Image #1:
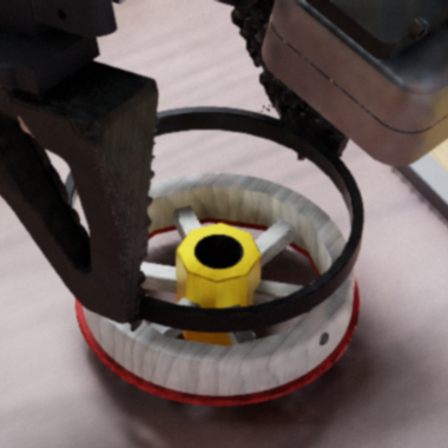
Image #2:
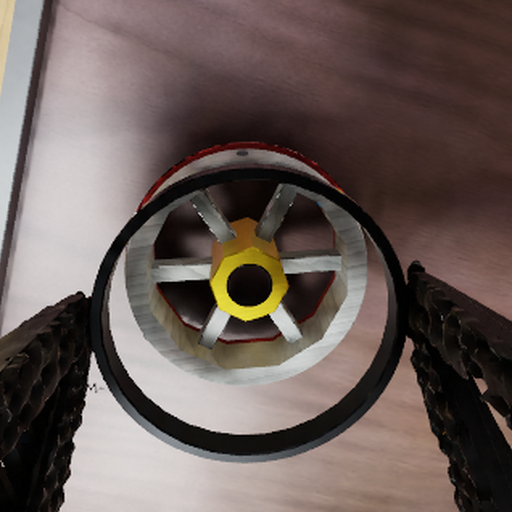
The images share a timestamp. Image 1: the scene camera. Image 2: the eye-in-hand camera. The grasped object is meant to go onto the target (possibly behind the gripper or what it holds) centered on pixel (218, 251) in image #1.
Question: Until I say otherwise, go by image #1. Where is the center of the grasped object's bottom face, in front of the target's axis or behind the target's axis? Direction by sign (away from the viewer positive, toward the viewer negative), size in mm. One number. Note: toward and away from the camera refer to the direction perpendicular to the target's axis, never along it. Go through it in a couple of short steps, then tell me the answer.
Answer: Image #1: leading end at (211, 224), target at (218, 251)
Image #2: leading end at (250, 310), target at (249, 286)
Let g be the gap along the axis, d the offset away from image #1's camera, and s the offset to the right in image #1
s ≈ -1.7 mm
In image #1 it looks 6.3 mm out along the axis: 0.71 g + 0.71 d = 6.3
In image #2 it looks -0.7 mm across the axis (right is positive): -0.82 d - 0.57 s = -0.7
Solving: g = 6.8 mm, d = 2.0 mm
Answer: 2.0
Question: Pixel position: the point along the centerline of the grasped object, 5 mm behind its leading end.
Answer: (212, 209)
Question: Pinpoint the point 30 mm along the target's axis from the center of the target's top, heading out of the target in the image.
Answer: (221, 159)
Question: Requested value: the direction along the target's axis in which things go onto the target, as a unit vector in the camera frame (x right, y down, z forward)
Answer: [-0.02, 0.71, 0.70]
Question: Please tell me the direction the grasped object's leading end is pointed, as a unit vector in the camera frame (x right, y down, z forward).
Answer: [-0.04, 0.72, 0.70]
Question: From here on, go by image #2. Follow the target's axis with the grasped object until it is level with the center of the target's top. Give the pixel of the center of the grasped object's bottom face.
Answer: (248, 295)
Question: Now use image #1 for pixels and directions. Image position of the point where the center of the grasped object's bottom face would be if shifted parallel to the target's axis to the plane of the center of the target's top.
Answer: (211, 245)
